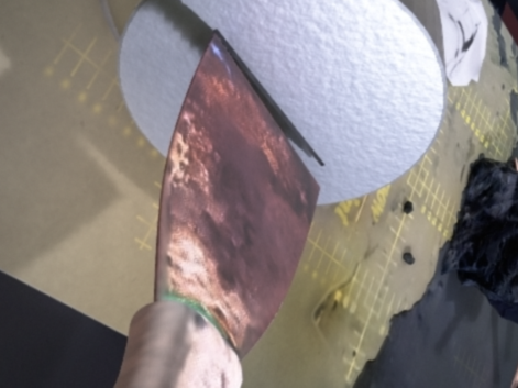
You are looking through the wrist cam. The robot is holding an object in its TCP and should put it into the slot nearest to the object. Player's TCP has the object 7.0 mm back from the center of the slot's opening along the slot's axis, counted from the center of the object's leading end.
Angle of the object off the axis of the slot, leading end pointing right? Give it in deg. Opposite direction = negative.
4

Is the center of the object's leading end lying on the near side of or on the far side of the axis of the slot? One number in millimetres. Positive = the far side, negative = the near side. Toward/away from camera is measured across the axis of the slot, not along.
0

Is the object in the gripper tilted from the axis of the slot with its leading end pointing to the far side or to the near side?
far side

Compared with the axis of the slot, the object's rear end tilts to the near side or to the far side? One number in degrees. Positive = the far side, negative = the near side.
-9

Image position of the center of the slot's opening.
[273, 103]

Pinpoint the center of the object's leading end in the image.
[270, 114]

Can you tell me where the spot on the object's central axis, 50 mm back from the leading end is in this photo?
[241, 196]

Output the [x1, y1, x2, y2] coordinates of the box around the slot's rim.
[213, 30, 324, 165]

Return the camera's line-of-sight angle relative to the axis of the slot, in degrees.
43°

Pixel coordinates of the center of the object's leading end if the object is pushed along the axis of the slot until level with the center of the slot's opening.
[272, 103]

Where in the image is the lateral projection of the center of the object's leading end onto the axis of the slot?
[270, 114]

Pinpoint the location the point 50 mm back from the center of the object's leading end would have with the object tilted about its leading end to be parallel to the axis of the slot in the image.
[247, 214]
